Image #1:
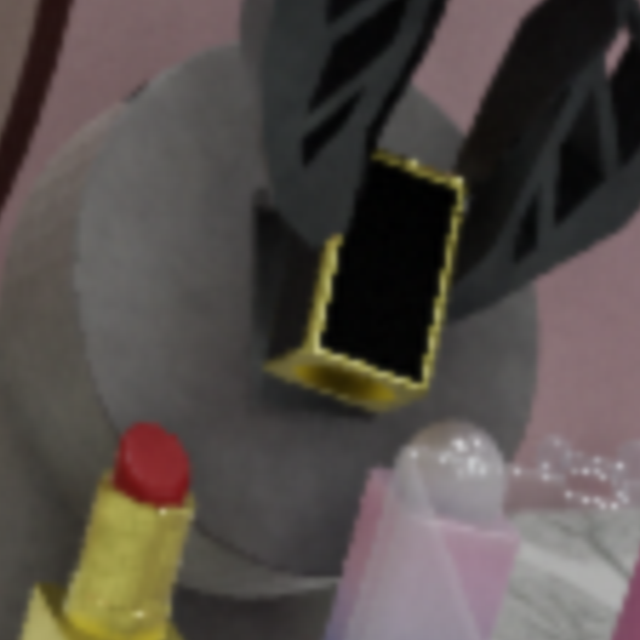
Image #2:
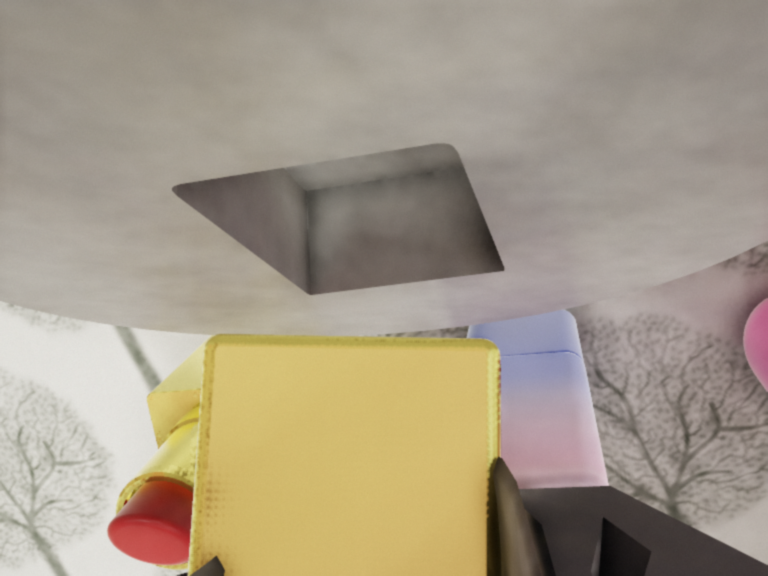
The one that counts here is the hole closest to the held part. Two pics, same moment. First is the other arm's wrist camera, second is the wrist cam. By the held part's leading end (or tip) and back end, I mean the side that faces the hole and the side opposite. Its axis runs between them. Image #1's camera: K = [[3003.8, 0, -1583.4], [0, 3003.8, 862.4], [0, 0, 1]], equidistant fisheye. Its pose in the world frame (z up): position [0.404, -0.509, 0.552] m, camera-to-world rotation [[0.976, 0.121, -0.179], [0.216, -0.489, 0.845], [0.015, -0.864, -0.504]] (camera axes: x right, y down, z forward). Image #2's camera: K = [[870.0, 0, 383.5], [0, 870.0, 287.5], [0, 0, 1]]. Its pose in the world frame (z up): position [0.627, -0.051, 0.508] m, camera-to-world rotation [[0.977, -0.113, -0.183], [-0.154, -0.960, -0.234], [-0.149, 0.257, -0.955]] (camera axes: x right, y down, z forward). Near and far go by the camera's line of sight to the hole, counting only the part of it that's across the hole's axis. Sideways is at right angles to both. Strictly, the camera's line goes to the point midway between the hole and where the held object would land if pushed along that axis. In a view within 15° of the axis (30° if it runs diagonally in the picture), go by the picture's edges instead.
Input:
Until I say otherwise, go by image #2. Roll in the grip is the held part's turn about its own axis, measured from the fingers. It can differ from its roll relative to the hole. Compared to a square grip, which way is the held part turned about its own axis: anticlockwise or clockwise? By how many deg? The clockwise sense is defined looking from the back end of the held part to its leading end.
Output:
2° anticlockwise
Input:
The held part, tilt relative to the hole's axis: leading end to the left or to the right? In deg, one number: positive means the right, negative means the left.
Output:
5
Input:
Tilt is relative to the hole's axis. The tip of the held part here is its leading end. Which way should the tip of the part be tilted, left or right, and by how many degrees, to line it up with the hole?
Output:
Left, 5 degrees
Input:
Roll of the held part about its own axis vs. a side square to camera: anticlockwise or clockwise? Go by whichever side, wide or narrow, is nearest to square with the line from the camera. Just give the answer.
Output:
anticlockwise
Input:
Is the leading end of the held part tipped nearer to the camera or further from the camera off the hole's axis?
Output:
nearer
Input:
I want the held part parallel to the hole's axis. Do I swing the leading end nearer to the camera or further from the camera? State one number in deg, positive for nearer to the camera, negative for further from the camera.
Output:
-3
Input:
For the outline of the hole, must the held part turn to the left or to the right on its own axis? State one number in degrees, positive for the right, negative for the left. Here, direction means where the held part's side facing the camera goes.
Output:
-12
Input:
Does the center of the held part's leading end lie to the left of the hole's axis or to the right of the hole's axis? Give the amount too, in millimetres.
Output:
0.7 mm left
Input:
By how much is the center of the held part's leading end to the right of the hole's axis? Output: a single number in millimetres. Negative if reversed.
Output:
-0.7
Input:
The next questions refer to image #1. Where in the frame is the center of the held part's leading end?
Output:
(342,288)
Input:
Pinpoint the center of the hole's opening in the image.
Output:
(315,303)
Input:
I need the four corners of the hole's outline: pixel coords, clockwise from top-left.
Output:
(253,185), (374,204), (374,421), (252,404)
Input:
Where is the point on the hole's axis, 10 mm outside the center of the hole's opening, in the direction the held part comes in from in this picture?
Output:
(341,291)
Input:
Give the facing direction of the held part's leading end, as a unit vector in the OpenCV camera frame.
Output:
[0.27, -0.02, 0.96]
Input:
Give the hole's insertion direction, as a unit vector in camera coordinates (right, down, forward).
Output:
[0.18, 0.00, 0.98]
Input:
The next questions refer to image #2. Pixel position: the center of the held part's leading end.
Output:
(363,364)
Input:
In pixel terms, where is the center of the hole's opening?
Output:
(364,236)
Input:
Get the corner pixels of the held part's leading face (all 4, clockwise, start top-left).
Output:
(201,328), (501,334), (470,388), (275,384)
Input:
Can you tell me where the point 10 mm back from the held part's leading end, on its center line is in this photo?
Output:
(360,479)
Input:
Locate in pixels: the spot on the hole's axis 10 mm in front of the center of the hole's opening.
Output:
(370,340)
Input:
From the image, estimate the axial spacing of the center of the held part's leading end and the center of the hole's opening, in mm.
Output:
12.1
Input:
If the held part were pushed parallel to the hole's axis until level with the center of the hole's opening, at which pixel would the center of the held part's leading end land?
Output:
(356,236)
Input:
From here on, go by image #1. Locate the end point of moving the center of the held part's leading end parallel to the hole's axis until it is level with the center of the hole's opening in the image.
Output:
(311,301)
